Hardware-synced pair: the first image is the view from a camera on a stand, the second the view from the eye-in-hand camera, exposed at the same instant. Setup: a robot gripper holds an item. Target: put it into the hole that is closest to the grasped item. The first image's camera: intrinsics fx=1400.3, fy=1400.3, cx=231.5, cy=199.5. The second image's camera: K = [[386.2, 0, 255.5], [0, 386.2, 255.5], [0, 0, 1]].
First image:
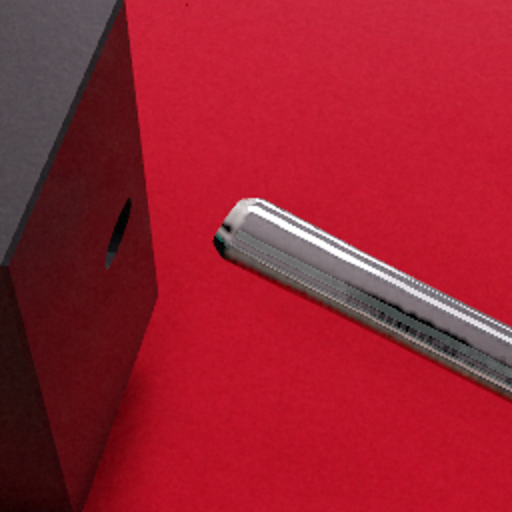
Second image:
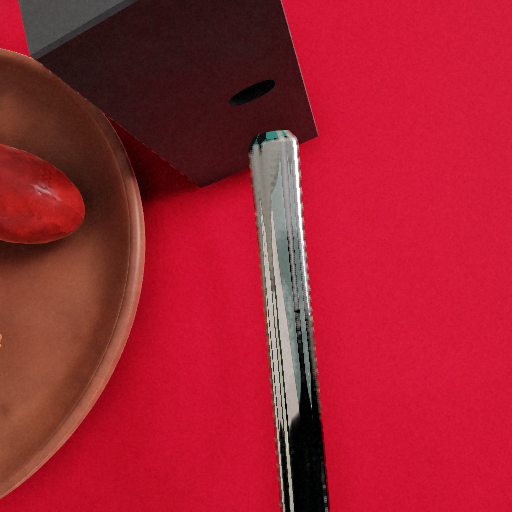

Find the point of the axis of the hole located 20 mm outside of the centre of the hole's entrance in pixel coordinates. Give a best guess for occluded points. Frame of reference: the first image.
(260, 262)
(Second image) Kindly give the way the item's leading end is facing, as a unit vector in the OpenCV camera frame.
[-0.07, -0.99, 0.10]
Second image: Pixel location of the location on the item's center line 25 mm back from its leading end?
(281, 253)
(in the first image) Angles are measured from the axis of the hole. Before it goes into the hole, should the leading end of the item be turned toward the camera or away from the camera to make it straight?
toward
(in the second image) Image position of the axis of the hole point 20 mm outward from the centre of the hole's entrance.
(279, 167)
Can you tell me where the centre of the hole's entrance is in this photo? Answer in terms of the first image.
(118, 232)
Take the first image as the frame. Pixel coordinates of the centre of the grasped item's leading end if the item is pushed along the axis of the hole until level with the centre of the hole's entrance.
(117, 198)
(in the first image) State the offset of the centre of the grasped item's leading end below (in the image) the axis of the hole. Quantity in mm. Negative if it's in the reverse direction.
-4.5
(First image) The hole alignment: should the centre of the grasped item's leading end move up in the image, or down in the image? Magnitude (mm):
4.5 mm down
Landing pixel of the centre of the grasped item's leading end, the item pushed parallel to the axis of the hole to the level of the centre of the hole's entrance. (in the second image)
(249, 75)
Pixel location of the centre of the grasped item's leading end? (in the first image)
(227, 220)
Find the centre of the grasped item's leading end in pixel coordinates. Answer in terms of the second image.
(272, 134)
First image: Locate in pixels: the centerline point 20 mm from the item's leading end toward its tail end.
(361, 290)
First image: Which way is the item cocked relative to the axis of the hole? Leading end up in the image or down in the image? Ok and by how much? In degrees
16 degrees up
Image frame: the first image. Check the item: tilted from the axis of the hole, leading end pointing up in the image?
yes
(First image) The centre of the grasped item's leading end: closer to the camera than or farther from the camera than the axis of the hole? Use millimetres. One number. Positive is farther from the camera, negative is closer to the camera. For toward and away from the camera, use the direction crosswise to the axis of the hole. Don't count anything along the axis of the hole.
-4.2
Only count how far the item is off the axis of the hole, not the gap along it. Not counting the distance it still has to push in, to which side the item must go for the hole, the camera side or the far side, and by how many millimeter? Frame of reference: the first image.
To the far side, 4.2 mm.
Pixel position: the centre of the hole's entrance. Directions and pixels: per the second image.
(251, 93)
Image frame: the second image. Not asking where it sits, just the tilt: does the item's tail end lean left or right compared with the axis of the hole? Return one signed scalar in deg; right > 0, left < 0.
-15
